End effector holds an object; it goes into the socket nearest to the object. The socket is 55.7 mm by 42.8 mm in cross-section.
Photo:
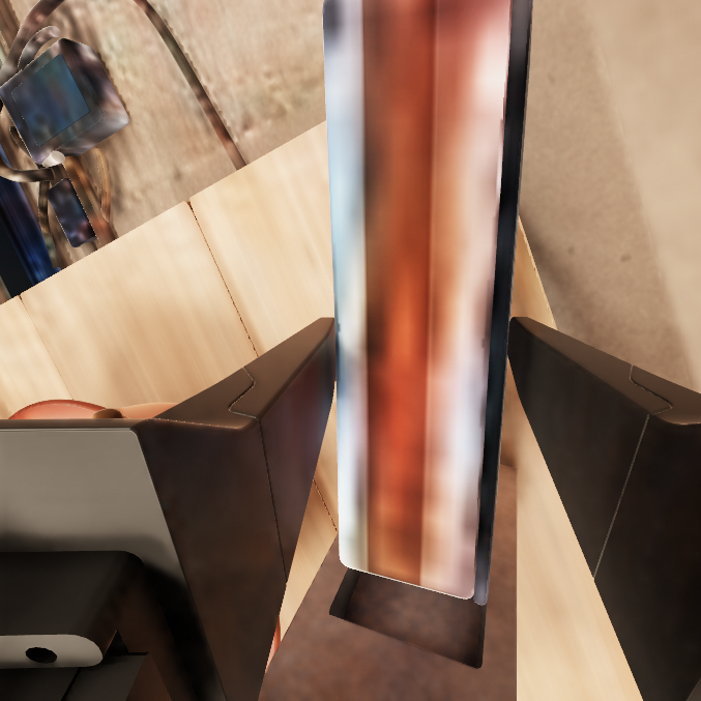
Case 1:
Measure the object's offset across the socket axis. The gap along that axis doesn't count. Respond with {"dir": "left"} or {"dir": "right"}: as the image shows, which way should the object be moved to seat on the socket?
{"dir": "left"}
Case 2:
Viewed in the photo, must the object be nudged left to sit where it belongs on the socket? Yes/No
Yes
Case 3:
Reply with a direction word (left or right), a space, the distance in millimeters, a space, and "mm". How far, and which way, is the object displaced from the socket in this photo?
right 0.8 mm
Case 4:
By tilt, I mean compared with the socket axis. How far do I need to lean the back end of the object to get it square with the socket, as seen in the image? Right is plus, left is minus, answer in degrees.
5°
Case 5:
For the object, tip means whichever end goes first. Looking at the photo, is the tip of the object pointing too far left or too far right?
It's pointing too far right.
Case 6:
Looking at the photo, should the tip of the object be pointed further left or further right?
It should be pointed further left.
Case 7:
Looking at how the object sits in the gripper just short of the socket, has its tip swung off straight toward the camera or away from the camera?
Its tip has swung 2° toward the camera.
